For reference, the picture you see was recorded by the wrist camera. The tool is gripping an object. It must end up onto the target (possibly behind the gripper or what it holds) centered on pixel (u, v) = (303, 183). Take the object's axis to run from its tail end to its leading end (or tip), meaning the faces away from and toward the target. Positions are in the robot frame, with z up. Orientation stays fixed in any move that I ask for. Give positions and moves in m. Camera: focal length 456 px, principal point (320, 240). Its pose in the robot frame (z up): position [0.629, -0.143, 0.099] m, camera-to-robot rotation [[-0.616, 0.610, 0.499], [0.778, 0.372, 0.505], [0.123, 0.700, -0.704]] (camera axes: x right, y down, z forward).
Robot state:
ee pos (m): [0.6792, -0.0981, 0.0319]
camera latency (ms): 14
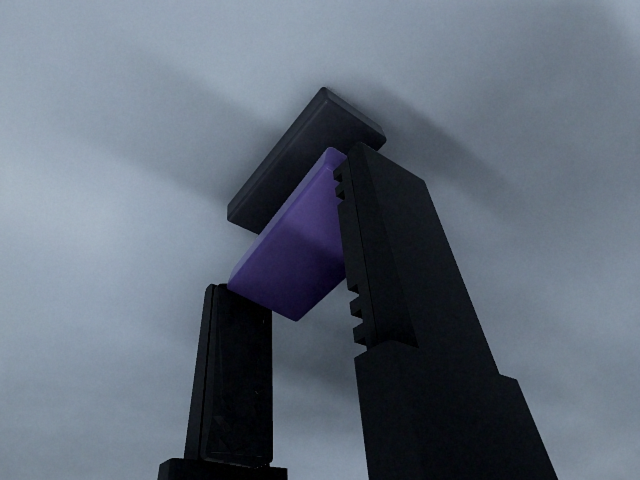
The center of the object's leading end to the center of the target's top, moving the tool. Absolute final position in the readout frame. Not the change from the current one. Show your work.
Now at [0.6792, -0.0981, 0.0319]
Move by [0.0015, 0.0010, -0.0210]
x: 0.6792 + 0.0015 = 0.6807
y: -0.0981 + 0.0010 = -0.0971
z: 0.0319 - 0.0210 = 0.0109
Answer: [0.6807, -0.0971, 0.0109]

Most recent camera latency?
14 ms

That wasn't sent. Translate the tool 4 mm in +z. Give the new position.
[0.6792, -0.0981, 0.0359]
